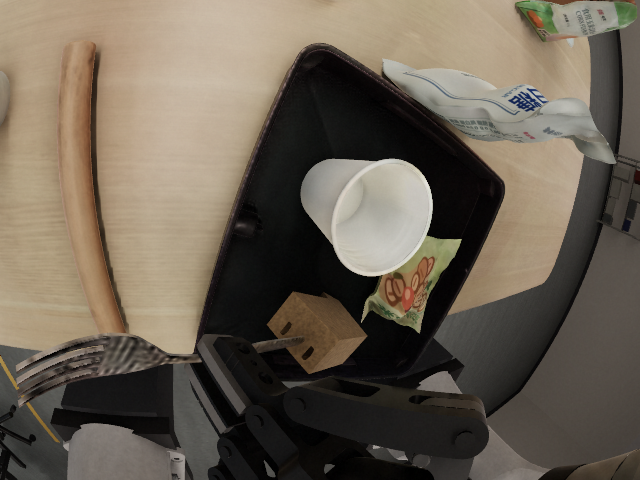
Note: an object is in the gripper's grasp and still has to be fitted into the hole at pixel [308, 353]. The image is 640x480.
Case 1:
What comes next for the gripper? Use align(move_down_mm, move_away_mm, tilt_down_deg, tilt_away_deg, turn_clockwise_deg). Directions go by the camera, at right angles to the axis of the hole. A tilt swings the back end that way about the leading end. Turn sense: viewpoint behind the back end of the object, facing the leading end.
align(9.9, -1.8, -3, 2, 0)
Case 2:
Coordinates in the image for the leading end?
[303, 340]
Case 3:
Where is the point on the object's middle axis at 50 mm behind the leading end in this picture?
[261, 348]
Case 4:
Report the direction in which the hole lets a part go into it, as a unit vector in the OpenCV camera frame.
[0.45, 0.27, 0.85]
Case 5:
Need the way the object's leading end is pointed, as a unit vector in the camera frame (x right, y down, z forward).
[0.41, 0.22, 0.88]
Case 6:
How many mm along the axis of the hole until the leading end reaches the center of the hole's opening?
1 mm
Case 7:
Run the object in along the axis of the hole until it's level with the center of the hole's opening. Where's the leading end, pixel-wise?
[304, 340]
